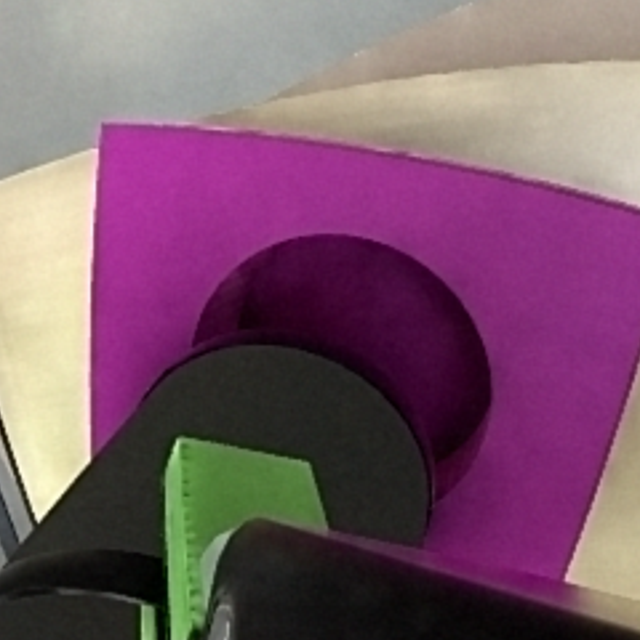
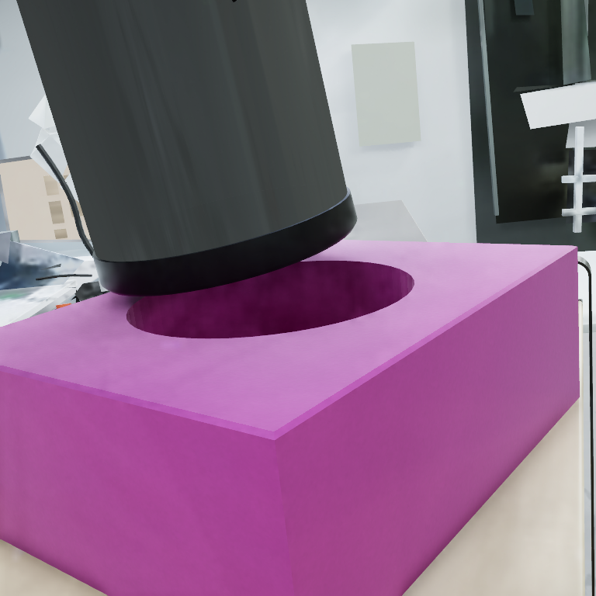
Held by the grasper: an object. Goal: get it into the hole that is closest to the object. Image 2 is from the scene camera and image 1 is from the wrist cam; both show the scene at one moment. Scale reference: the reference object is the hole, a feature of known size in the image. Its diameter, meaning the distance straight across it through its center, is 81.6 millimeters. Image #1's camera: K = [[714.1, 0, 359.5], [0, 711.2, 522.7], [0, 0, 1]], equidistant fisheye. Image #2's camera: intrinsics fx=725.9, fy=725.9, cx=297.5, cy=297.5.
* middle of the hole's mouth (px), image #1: [332, 390]
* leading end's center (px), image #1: [280, 473]
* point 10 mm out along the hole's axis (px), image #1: [322, 403]
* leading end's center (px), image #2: [230, 249]
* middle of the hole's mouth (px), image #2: [270, 292]
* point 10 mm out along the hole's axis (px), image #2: [266, 258]
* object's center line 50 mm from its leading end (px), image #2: [187, 86]
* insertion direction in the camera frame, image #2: [0.11, 0.96, 0.25]
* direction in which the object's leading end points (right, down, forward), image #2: [0.22, 0.93, 0.30]
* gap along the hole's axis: 10.2 mm
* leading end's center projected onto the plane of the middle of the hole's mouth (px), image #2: [234, 281]
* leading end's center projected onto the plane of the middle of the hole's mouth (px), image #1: [292, 458]
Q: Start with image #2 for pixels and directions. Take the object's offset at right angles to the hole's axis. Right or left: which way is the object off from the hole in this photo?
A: It's off to the left.
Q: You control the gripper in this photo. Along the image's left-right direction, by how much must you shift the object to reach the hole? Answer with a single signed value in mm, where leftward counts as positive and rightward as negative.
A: -10.2 mm
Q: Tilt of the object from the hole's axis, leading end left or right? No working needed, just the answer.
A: right
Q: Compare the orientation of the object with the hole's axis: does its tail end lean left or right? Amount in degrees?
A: left, 7 deg
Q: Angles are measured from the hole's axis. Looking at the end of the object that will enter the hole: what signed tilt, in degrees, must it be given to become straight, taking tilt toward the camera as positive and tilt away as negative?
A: 3°
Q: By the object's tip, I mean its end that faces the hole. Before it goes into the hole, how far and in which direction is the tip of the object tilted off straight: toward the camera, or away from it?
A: 3° away from the camera
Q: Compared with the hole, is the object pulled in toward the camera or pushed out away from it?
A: Pushed out
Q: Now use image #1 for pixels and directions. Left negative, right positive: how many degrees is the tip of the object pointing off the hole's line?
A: -6°
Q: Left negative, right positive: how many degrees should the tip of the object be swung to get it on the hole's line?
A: 6°
